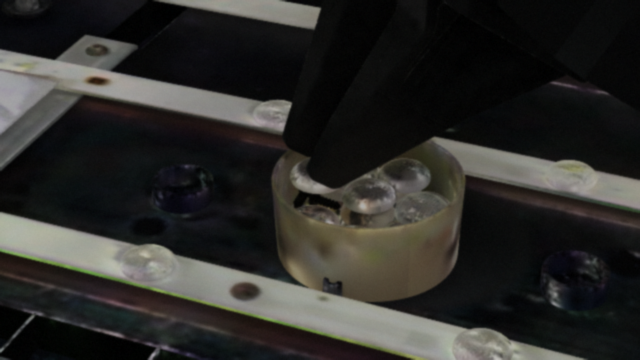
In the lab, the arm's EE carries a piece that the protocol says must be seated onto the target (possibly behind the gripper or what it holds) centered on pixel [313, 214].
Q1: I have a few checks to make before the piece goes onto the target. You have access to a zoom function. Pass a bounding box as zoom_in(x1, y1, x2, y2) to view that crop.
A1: zoom_in(260, 140, 360, 240)
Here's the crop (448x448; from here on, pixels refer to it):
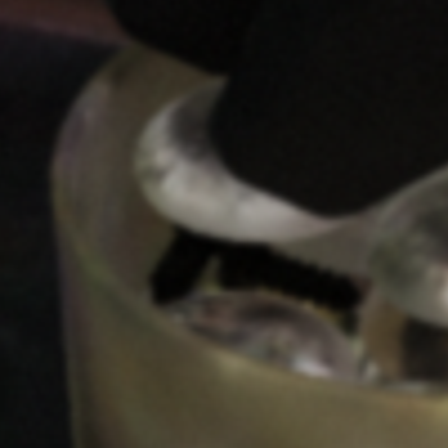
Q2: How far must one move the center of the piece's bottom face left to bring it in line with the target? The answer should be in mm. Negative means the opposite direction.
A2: 1
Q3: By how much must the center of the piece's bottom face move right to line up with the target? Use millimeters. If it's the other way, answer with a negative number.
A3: -1
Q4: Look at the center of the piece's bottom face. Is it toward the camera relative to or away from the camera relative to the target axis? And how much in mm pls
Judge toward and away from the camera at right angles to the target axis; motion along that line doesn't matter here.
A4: away, 2 mm
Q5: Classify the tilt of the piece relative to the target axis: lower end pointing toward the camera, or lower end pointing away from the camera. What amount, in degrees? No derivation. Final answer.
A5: away, 1°
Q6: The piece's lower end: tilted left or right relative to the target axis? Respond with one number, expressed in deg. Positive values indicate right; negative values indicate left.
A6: 0
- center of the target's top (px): (239, 332)
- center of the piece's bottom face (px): (260, 175)
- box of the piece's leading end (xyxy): [135, 108, 386, 243]
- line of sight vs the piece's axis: 57°
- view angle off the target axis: 57°
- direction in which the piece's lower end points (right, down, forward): [0.00, 0.84, 0.54]
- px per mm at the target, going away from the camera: 8.7
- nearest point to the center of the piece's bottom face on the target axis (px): (240, 189)
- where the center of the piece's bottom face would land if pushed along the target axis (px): (258, 317)
